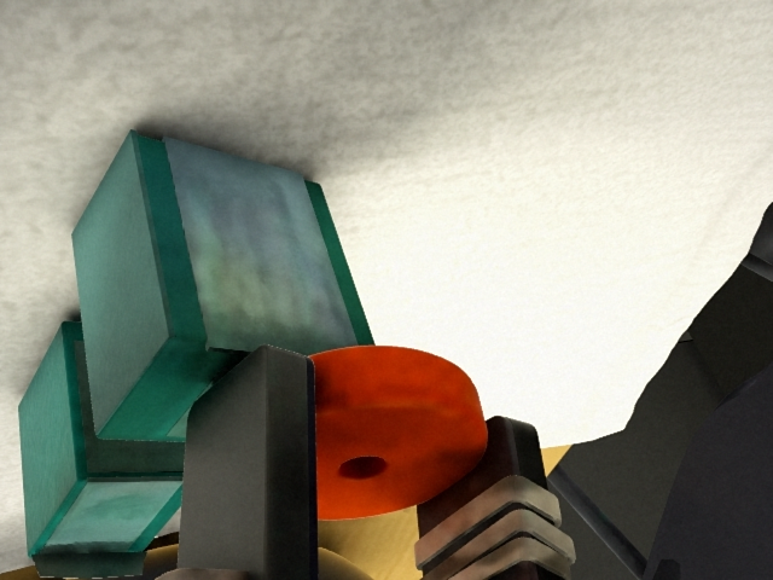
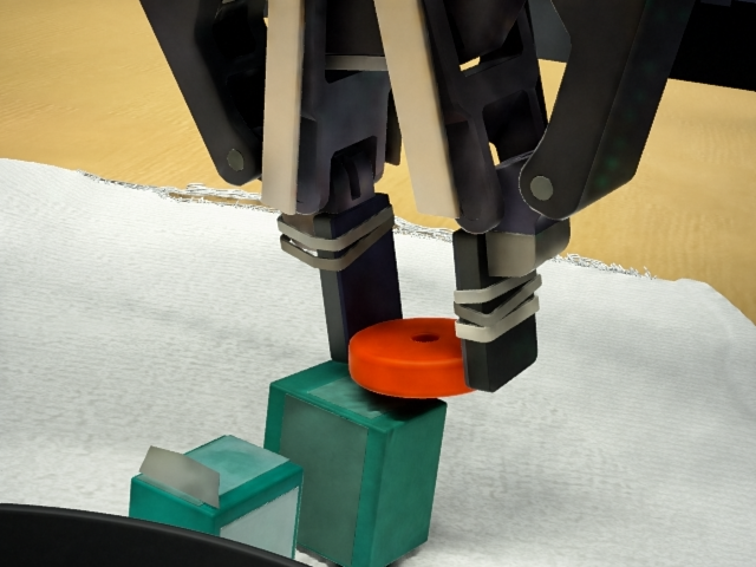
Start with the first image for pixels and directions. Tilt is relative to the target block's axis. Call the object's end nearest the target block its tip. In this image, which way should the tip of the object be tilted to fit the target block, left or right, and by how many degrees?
Left, 8 degrees
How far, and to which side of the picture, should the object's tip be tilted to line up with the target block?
8° to the left
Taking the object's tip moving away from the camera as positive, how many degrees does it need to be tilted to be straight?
-4°
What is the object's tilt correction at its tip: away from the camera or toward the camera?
The tip needs 4° toward the camera.
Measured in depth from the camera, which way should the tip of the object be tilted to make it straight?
Toward the camera
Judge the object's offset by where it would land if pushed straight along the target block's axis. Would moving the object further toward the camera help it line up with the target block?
Yes
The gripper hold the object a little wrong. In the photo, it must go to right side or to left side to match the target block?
Left side
